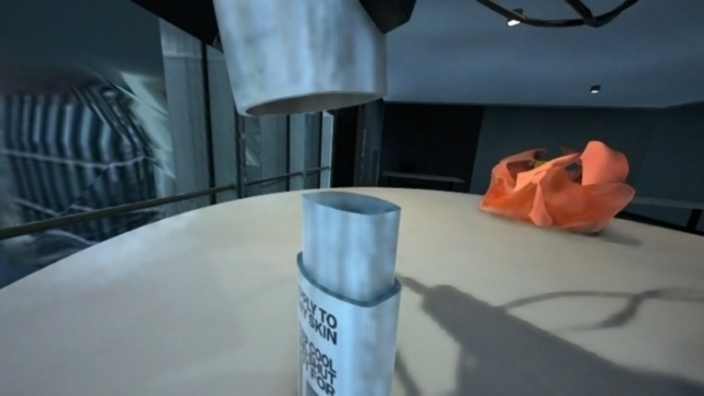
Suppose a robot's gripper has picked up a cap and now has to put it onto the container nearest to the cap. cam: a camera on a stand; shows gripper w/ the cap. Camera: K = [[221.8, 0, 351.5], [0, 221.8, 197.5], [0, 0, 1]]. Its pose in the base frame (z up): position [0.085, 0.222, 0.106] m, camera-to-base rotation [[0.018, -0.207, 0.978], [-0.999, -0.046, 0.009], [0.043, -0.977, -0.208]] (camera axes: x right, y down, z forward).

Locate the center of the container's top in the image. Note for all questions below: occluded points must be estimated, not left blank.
[346, 199]
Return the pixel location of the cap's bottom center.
[304, 108]
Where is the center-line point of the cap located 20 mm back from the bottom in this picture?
[291, 16]
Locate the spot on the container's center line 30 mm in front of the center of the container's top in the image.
[349, 110]
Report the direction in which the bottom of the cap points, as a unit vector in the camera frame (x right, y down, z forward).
[0.09, 0.95, 0.29]
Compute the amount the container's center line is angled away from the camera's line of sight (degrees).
78°
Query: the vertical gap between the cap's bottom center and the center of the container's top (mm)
27.4 mm
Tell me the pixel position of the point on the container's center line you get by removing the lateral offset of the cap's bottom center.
[349, 119]
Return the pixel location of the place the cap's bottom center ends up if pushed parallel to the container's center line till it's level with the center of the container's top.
[304, 209]
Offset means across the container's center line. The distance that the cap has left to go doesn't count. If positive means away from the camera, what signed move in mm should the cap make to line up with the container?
+15.3 mm
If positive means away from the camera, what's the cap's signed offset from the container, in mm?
-15.3 mm
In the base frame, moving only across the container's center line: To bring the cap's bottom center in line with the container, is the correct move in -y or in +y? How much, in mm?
-y, 11.3 mm
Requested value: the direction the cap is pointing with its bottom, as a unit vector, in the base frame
[0.09, -0.13, -0.99]
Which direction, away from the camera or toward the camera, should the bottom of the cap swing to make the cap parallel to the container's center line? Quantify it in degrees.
toward, 4°
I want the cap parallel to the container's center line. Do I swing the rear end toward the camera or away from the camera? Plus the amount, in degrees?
away, 4°
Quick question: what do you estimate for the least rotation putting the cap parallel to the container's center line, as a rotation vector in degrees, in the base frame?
[7, 5, 0]
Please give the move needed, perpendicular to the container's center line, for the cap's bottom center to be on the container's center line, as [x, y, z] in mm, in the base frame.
[16.8, -11.3, 0.0]
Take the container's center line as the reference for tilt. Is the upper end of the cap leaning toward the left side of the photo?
Yes
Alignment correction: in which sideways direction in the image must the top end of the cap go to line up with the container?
Right
